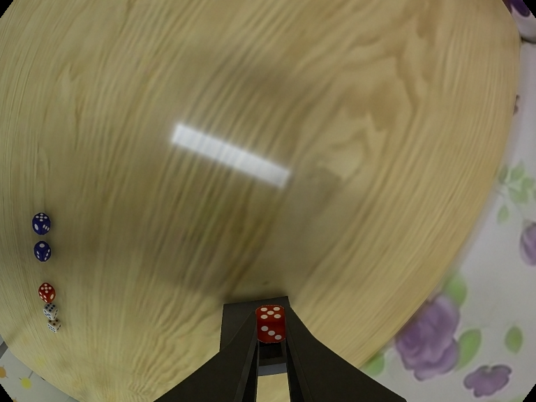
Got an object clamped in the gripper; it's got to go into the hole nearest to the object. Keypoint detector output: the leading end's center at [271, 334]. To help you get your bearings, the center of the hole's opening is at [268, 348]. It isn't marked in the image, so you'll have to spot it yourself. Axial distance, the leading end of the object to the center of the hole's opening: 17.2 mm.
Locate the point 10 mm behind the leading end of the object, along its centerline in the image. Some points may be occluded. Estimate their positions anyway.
[270, 318]
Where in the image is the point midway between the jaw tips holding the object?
[271, 317]
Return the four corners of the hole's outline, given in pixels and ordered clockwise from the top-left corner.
[254, 339], [279, 336], [283, 356], [255, 360]
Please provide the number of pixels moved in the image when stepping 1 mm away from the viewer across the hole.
1.4
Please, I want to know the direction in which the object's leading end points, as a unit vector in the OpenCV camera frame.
[0.03, 0.99, 0.14]
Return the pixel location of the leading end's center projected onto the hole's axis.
[264, 330]
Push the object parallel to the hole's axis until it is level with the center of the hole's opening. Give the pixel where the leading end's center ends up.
[274, 351]
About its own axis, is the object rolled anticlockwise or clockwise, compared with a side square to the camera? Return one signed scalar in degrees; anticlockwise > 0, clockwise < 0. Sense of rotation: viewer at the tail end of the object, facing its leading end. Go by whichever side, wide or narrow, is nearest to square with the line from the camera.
1
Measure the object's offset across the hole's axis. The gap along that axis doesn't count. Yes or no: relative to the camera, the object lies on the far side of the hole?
No
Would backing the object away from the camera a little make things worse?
No
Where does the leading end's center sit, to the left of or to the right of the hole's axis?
Right
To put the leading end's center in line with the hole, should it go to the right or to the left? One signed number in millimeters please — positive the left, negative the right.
3.1
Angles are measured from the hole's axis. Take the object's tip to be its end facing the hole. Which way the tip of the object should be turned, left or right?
It should be turned to the right.
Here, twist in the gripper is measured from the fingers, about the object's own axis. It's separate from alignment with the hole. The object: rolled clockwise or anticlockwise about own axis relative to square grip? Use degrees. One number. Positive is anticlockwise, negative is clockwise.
2
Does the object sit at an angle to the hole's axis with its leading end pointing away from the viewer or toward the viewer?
Toward
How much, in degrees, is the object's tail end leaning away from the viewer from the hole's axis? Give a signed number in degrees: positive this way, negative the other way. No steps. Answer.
10
